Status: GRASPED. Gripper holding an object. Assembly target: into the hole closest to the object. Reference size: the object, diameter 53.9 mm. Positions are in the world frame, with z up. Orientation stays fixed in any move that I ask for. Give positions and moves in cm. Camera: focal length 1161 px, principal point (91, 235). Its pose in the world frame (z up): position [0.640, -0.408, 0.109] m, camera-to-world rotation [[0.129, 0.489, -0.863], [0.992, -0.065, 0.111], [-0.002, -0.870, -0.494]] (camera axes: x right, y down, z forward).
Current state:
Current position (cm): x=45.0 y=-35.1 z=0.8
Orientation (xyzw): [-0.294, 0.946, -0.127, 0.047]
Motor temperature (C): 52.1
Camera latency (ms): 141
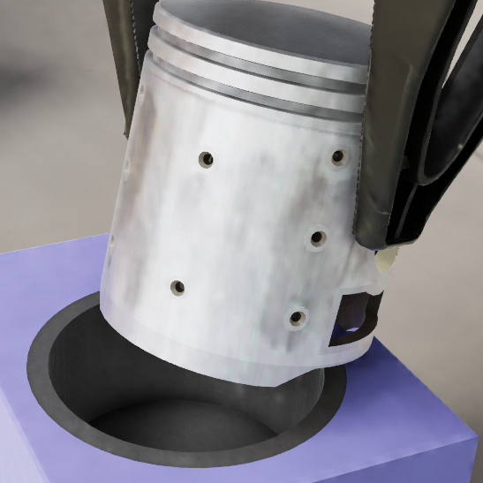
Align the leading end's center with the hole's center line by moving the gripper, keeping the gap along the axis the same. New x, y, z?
x=45.2 y=-36.0 z=0.8
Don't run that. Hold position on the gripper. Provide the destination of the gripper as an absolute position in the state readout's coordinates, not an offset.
x=45.0 y=-35.1 z=0.8
